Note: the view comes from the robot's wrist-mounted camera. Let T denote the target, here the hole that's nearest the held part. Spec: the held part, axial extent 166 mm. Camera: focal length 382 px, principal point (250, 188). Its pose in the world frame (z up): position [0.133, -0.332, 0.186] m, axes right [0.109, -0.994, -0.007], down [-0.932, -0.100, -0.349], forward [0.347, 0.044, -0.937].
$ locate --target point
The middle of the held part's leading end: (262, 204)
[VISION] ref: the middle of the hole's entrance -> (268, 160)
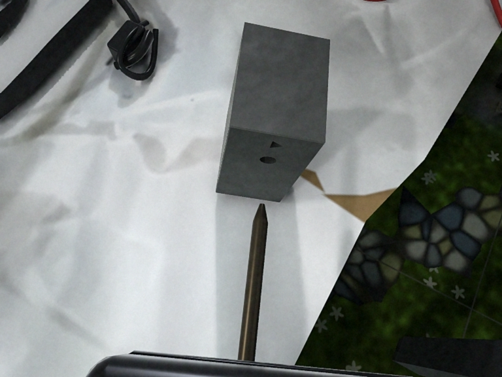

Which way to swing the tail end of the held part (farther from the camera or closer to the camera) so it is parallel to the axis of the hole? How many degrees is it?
closer, 2.8 deg
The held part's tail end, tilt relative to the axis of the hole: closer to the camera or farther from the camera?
farther
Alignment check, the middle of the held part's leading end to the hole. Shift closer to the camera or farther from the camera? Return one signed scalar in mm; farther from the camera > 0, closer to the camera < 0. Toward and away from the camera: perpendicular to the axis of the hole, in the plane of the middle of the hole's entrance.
2.2
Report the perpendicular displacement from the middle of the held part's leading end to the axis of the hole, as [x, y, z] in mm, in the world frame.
[0.0, -0.5, -2.2]
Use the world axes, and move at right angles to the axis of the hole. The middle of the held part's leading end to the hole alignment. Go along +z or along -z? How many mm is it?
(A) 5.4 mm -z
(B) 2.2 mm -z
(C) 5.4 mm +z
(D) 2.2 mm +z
B
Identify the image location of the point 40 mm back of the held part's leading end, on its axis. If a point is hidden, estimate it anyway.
(250, 318)
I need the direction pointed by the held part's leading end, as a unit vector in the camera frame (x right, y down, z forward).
[0.11, -0.95, 0.30]
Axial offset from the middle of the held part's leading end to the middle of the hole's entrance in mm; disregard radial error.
18.9 mm
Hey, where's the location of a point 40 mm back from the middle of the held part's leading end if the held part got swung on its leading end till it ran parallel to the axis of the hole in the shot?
(250, 318)
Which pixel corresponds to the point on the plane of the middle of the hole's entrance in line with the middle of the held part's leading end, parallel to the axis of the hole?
(267, 157)
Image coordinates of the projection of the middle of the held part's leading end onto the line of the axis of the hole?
(263, 206)
